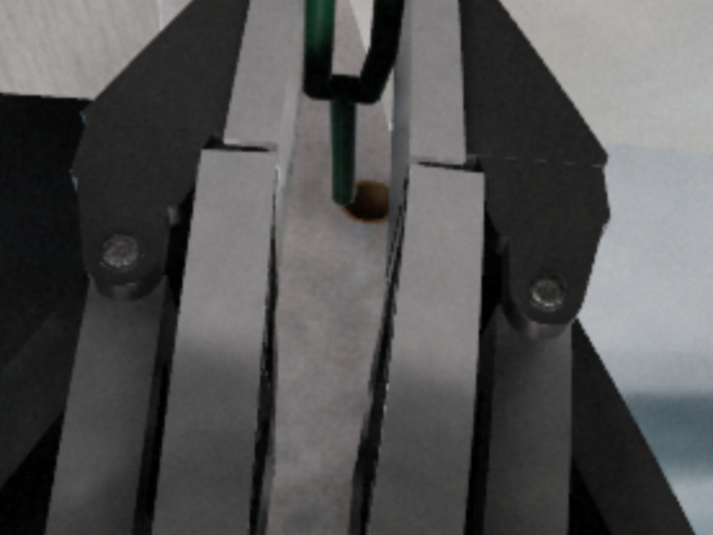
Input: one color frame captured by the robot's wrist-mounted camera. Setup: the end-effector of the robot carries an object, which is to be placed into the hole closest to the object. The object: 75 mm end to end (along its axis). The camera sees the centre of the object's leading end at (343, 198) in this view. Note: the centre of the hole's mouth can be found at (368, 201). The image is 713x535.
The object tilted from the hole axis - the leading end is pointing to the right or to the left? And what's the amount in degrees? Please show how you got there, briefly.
Leading end at (343, 198)
30 mm back along its center line: (350, 90)
If it were straight, that would be at (352, 91)
The difference has a component of 2.0 px to the left
At about 6.25 px/mm, that's 2.0 / 6.25 = 0.3 mm
Its tail end leans asin(0.3 / 30) = 1° that way, so its leading end points to the right
=> Right, 1°
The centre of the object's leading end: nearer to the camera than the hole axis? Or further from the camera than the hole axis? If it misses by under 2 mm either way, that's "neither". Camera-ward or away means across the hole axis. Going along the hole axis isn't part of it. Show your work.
Leading end at (343, 198), hole at (368, 201)
Gap along the axis ≈ 4.2 mm
Pushed straight in, it lands at (341, 210)
Its miss has a component of 12.1 px nearer to the camera
Scale that way ≈ 4.27 px/mm
Offset = 12.1 / 4.27 = 2.8 mm
=> Nearer
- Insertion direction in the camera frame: [0.02, 0.60, 0.80]
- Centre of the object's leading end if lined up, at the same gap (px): (369, 189)
